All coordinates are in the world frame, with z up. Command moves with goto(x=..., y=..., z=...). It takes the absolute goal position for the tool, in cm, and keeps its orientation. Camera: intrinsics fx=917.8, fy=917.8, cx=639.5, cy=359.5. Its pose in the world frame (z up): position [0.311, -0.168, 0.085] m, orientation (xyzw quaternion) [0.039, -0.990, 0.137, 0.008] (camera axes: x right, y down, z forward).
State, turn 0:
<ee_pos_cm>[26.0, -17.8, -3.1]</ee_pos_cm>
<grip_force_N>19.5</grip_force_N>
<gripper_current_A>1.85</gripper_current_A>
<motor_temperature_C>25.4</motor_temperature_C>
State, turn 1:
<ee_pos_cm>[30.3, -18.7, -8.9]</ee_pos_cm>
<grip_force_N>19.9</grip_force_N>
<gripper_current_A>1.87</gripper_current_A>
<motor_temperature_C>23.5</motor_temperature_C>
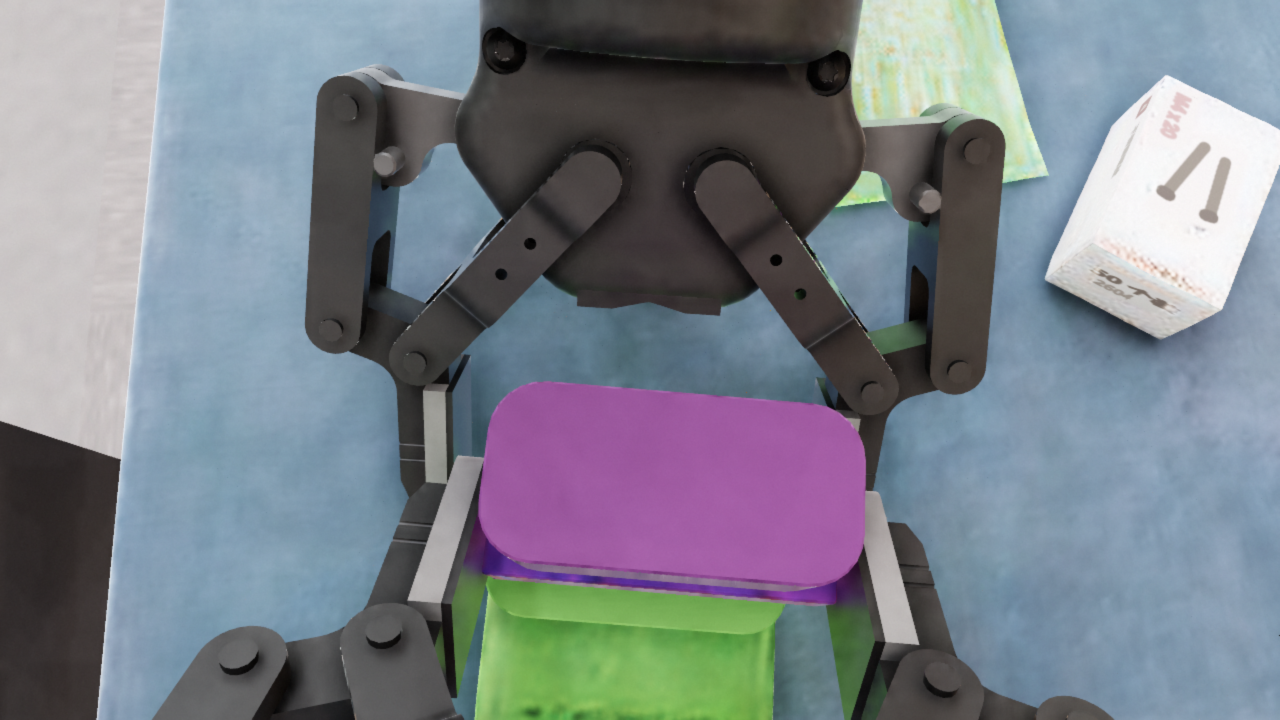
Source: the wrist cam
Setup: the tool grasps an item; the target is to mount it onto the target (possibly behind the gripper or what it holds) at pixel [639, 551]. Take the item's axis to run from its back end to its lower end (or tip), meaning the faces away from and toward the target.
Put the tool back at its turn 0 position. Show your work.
Now at [30.3, -18.7, -8.9]
Move by [-4.3, 0.9, 5.8]
x: 30.3 - 4.3 = 26.0
y: -18.7 + 0.9 = -17.8
z: -8.9 + 5.8 = -3.1
Final answer: goto(x=26.0, y=-17.8, z=-3.1)
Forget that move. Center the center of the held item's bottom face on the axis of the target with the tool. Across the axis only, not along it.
goto(x=30.7, y=-17.9, z=-8.9)
